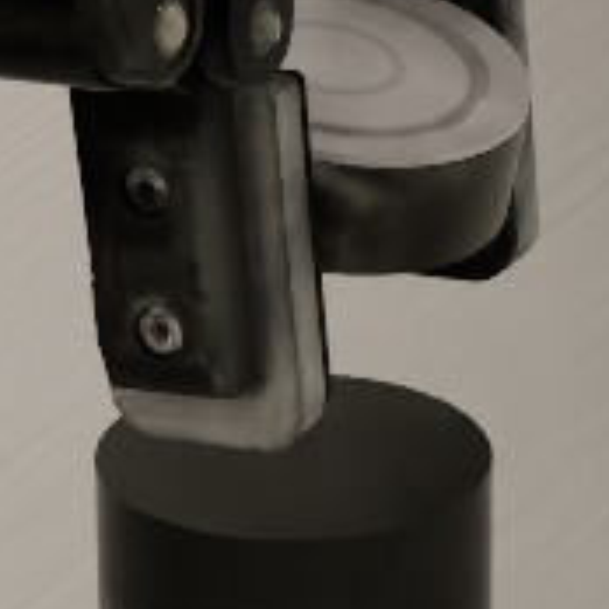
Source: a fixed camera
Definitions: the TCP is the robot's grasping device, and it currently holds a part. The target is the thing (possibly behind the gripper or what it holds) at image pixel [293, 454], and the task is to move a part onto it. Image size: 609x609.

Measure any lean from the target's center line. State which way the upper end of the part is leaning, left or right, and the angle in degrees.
Right, 11 degrees
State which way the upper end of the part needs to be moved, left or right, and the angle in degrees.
Left, 11 degrees
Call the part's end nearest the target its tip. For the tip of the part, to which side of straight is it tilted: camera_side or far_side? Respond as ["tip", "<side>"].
["tip", "far_side"]
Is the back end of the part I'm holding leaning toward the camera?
Yes.
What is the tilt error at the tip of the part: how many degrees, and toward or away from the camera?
6° away from the camera
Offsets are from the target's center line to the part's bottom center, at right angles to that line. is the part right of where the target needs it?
yes
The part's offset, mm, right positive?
1.6 mm
